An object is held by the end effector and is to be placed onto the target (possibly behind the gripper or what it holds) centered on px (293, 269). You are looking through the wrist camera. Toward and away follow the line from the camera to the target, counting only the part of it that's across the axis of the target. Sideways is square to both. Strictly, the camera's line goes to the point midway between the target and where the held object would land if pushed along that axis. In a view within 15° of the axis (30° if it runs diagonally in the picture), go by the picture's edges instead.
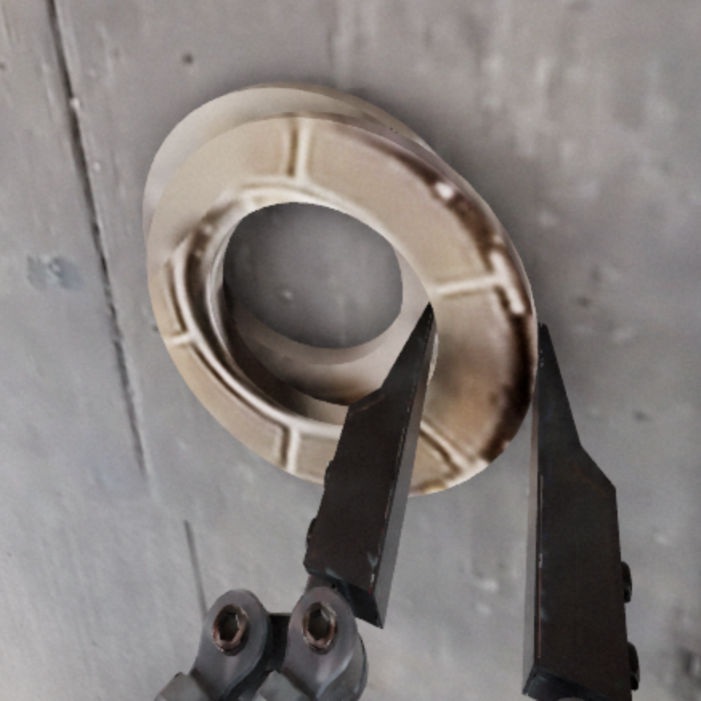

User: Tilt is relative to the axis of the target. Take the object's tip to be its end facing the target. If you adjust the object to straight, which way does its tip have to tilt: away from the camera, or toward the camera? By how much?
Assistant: Toward the camera, 3.3 degrees
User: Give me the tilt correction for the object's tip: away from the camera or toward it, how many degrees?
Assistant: Toward the camera, 3.3°
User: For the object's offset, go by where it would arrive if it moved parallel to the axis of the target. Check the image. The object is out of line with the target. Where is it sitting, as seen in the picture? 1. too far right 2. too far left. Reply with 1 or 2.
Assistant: 1
